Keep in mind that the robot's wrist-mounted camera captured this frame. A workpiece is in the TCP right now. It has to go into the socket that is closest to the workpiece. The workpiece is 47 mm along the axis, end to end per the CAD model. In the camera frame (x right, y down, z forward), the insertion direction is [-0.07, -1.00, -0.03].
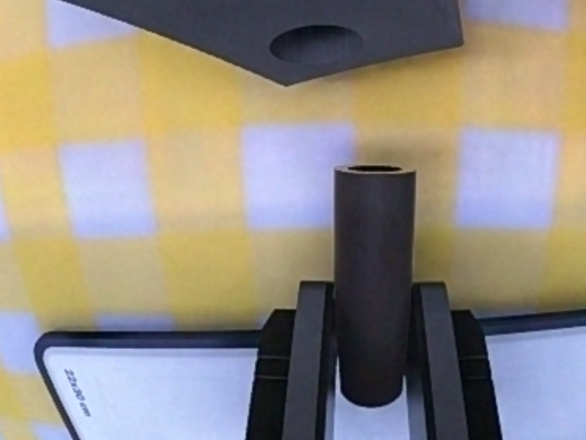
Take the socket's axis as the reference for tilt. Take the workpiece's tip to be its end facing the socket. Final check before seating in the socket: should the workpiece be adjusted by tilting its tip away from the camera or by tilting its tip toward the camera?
It should be adjusted by tilting its tip 14° away from the camera.
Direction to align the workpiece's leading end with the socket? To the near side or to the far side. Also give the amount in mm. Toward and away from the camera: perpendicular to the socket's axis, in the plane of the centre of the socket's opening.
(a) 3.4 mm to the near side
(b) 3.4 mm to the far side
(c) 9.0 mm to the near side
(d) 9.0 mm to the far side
c
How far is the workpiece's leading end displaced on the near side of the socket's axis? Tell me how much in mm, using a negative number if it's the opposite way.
-9.0
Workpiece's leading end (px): (374, 166)
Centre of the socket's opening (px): (316, 46)
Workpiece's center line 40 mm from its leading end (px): (372, 362)
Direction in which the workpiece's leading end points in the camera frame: [0.01, -0.96, -0.27]
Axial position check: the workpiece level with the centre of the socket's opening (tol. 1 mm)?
No
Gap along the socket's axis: 20.8 mm
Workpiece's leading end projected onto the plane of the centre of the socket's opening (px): (367, 62)
